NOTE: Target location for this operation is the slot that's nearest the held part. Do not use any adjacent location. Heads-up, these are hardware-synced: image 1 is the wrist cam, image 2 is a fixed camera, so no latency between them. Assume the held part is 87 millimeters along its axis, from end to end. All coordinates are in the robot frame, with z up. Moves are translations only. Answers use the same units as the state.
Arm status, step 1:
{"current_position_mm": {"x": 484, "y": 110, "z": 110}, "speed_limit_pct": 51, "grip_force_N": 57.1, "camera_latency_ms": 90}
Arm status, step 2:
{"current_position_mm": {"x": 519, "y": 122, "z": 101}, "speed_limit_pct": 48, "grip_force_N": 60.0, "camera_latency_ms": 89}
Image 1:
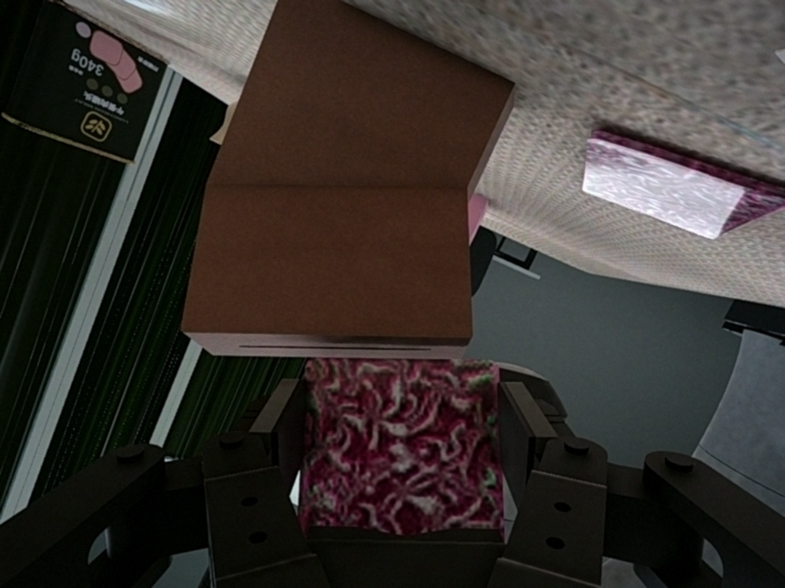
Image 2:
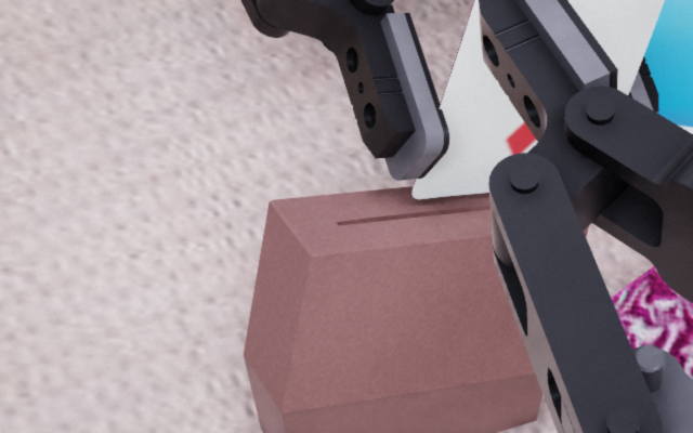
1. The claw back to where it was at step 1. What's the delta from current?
{"x": -35, "y": -12, "z": 9}
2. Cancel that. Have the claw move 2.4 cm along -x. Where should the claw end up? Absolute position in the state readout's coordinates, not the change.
{"x": 495, "y": 122, "z": 101}
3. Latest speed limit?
48%
